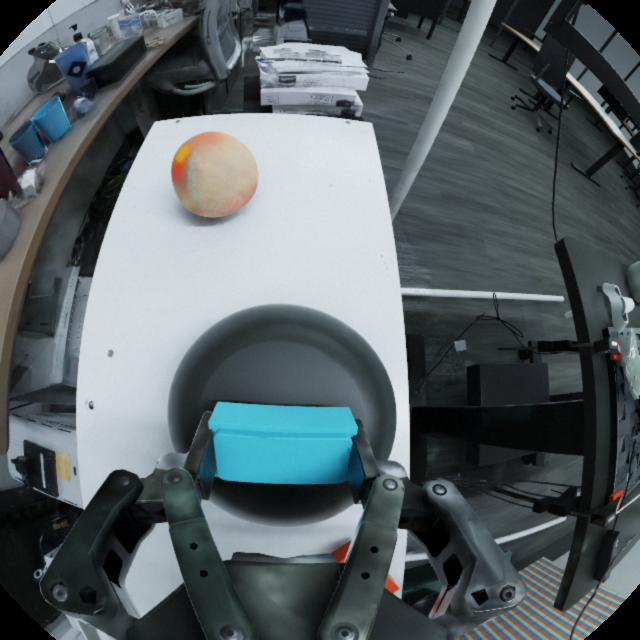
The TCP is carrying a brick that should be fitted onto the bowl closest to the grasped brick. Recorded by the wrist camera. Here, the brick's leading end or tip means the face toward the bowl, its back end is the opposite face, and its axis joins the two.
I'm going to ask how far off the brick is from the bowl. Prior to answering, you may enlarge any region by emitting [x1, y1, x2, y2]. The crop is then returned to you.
[90, 260, 460, 630]
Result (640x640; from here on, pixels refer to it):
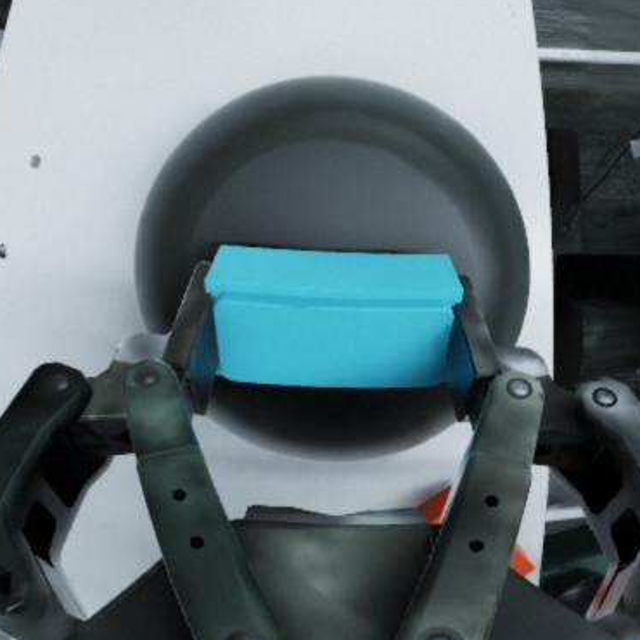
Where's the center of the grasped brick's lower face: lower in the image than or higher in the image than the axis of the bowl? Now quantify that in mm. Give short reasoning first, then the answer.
Leading end at (332, 299), bowl at (331, 283)
Gap along the axis ≈ 8.7 mm
Pushed straight on, it lands at (332, 295)
Its miss has a component of 12.6 px down in the image
Scale that way ≈ 3.18 px/mm
Offset = 12.6 / 3.18 = 4.0 mm
Answer: 4.0 mm lower
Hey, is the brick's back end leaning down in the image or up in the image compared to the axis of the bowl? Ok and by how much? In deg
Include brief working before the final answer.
Leading end at (332, 299)
20 mm back along its center line: (332, 341)
If it were straight, that would be at (333, 309)
The difference has a component of 33.3 px down in the image
At about 3.79 px/mm, that's 33.3 / 3.79 = 8.8 mm
Its back end leans asin(8.8 / 20) = 26° that way, so its leading end points up in the image
Answer: 26 degrees down
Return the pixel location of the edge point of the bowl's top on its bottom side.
(332, 433)
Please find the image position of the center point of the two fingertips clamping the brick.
(333, 286)
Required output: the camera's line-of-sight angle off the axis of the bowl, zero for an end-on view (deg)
6
